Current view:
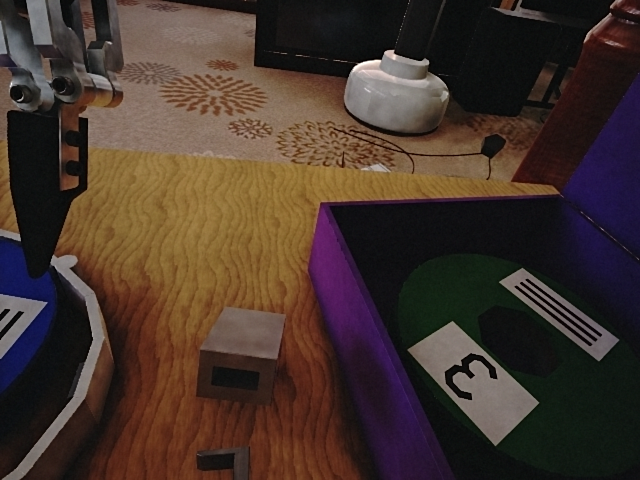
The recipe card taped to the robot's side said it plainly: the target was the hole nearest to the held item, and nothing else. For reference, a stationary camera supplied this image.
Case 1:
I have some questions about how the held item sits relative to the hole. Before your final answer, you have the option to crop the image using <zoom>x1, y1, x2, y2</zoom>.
<zoom>170, 330, 320, 480</zoom>
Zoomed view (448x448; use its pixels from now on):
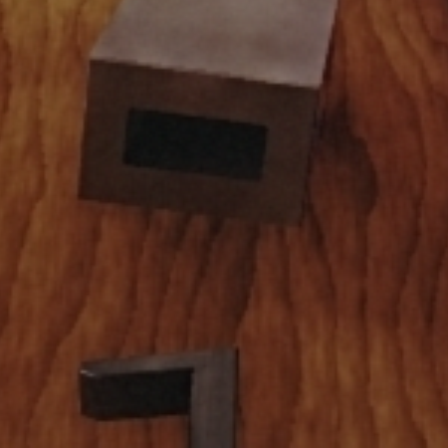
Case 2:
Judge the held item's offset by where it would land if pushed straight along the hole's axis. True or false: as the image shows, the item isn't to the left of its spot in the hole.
True
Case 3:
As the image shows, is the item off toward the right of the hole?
Yes
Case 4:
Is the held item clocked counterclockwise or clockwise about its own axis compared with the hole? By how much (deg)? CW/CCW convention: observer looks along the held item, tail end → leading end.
counterclockwise, 5°
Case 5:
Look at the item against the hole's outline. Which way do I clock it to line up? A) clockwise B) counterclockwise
A
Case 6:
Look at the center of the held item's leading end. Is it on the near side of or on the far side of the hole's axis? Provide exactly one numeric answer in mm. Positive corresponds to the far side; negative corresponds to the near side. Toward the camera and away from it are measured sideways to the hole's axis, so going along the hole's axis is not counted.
+1
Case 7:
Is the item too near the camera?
No
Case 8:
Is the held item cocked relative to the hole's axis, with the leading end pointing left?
yes
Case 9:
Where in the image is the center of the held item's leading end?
(160, 373)
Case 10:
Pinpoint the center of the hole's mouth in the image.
(195, 145)
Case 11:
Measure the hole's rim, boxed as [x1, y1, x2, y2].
[123, 108, 267, 181]
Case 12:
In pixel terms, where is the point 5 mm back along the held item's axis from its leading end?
(156, 417)
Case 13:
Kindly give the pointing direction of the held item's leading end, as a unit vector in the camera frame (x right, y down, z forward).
[-0.16, -0.23, 0.96]
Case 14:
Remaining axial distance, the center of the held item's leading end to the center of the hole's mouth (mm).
32 mm
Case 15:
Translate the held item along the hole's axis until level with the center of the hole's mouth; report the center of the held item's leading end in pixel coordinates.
(225, 166)
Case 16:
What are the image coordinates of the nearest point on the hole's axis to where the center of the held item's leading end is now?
(120, 347)
